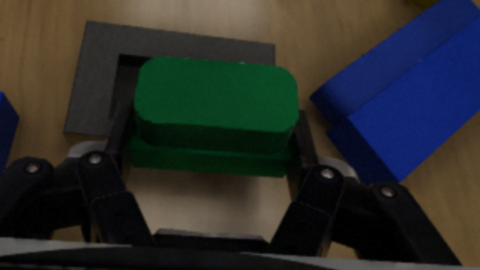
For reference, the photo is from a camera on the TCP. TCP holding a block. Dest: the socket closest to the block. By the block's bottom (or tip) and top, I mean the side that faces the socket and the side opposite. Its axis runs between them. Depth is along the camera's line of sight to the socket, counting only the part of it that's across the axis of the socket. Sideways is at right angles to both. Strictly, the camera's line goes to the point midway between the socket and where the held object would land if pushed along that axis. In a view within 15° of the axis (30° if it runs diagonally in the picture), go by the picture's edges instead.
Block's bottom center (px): (210, 137)
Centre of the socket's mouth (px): (183, 93)
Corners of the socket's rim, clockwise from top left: (119, 53), (251, 69), (250, 135), (107, 120)
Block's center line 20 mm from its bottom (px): (213, 116)
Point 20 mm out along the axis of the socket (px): (188, 78)
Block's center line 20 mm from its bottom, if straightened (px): (218, 124)
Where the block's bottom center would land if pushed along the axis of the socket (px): (207, 142)
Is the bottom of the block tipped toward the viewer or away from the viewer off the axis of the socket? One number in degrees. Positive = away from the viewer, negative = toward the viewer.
-7
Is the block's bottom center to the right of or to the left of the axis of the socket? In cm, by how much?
1.9 cm right
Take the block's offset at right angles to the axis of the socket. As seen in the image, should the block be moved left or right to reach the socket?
Left
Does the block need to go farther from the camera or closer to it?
Farther from the camera, by 16 mm.
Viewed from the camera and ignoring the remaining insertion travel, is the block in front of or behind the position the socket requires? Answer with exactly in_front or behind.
in_front
